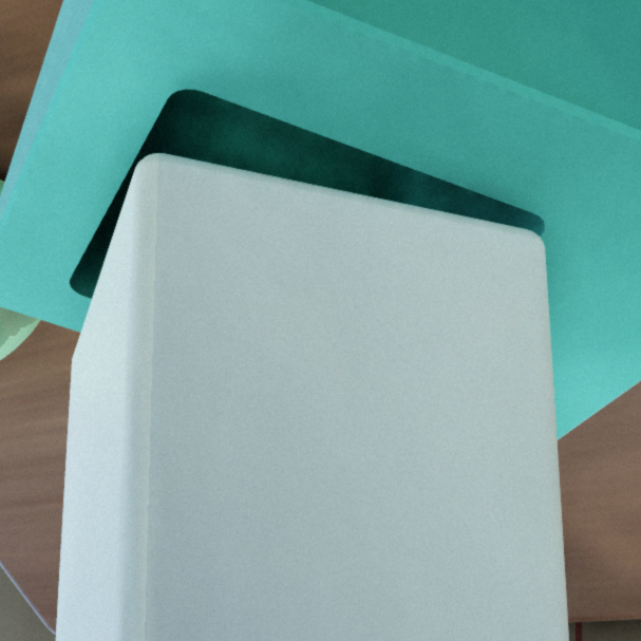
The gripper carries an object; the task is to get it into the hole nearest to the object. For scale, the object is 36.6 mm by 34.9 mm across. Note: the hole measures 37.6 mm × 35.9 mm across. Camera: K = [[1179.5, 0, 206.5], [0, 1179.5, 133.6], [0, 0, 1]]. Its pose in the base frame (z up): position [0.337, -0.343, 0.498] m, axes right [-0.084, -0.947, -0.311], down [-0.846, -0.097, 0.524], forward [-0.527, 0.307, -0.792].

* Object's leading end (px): (290, 297)
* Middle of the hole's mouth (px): (290, 258)
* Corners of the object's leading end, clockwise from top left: (141, 140), (551, 226), (402, 416), (70, 356)
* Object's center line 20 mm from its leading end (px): (289, 495)
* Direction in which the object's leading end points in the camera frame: [0.05, -0.73, 0.68]
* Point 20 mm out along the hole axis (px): (271, 438)
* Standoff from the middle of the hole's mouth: 6.1 mm
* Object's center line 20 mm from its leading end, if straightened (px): (270, 493)
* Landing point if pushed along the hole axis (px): (295, 246)
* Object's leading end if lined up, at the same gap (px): (284, 309)

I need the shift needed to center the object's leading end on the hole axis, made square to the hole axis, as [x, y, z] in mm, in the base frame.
[-1.9, 0.7, -0.4]

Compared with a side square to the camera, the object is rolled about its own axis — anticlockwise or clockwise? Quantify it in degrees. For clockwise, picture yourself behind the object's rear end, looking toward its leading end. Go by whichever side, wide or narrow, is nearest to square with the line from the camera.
Clockwise, 17 degrees

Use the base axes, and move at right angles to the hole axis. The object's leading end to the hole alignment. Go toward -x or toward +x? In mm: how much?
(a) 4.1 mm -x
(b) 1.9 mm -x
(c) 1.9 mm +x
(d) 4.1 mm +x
b

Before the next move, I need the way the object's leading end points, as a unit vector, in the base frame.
[0.26, 0.23, -0.94]

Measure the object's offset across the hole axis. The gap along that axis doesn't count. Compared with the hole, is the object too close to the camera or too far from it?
Too close

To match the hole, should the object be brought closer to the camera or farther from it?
Farther

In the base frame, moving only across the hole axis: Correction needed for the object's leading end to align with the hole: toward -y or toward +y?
+y

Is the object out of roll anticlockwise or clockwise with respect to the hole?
Anticlockwise

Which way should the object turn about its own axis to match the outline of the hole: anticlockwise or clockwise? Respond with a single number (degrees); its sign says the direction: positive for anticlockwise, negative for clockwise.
-7
